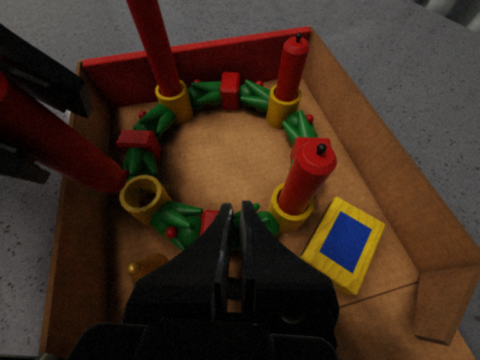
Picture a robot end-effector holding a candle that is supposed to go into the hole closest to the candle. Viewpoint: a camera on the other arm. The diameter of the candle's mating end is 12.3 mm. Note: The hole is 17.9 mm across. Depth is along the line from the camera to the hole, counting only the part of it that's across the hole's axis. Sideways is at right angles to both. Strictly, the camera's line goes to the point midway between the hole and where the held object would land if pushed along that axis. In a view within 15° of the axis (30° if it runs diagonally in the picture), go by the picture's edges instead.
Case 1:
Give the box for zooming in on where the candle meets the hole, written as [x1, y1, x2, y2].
[40, 110, 190, 260]
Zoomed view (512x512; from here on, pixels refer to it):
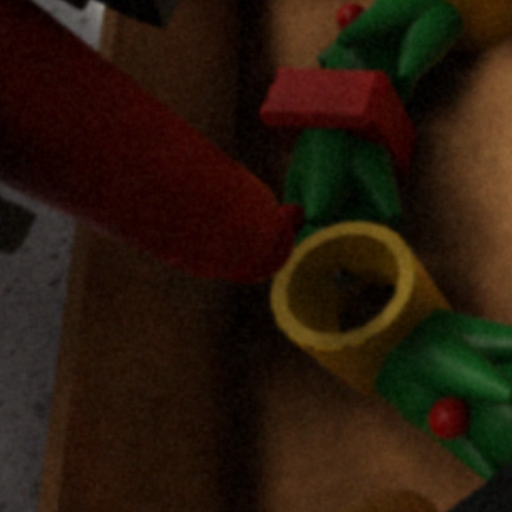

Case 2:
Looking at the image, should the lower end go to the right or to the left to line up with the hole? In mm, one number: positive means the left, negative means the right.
-5.4

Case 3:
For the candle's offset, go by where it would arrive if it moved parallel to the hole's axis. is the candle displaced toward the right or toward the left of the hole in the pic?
toward the left

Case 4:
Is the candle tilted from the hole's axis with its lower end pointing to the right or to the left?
Right

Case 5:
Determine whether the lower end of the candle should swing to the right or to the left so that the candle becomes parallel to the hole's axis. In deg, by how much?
6 degrees left

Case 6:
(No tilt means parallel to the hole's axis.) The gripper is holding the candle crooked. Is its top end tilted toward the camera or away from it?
toward

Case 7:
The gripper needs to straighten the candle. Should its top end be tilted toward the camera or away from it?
away
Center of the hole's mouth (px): (343, 282)
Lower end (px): (258, 247)
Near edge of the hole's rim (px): (377, 316)
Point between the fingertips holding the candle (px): (81, 86)
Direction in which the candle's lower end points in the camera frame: [-0.01, 0.33, 0.94]
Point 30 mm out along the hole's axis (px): (255, 187)

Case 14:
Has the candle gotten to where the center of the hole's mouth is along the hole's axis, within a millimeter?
No
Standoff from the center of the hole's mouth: 12.6 mm
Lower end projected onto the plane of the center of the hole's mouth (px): (294, 282)
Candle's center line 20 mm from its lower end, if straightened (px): (183, 177)
